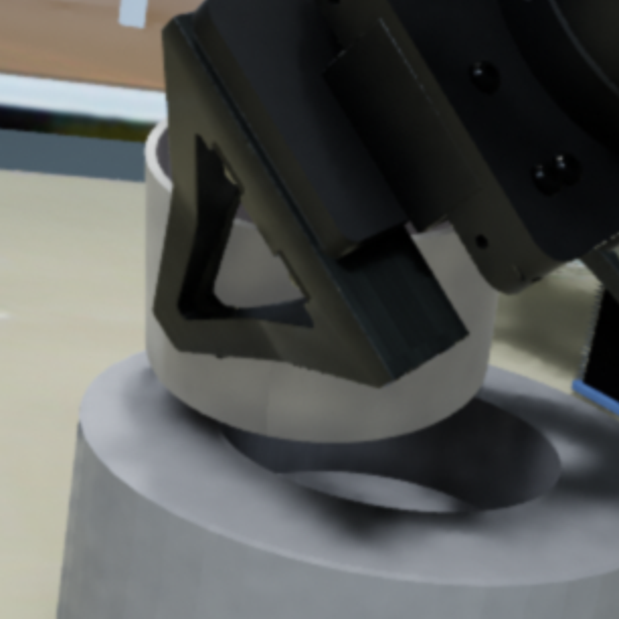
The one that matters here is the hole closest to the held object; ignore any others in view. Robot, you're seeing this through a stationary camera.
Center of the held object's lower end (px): (320, 342)
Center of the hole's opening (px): (391, 433)
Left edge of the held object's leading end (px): (149, 322)
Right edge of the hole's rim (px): (561, 461)
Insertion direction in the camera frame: [-0.19, 0.94, 0.29]
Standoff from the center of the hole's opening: 15.1 mm
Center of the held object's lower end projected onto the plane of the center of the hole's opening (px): (310, 401)
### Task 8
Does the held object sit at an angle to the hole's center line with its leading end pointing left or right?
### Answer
Right
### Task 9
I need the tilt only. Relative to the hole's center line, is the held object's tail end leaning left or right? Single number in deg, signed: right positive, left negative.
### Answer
-4
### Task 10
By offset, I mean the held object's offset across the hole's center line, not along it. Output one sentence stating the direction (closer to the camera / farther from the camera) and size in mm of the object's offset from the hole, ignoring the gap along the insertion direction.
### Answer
The object is 12.0 mm farther from the camera.
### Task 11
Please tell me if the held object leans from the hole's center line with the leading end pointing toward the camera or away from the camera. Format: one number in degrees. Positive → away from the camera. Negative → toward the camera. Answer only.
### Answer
+14
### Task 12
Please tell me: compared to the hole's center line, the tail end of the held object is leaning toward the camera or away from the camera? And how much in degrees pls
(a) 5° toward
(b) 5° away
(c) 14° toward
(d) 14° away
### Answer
c
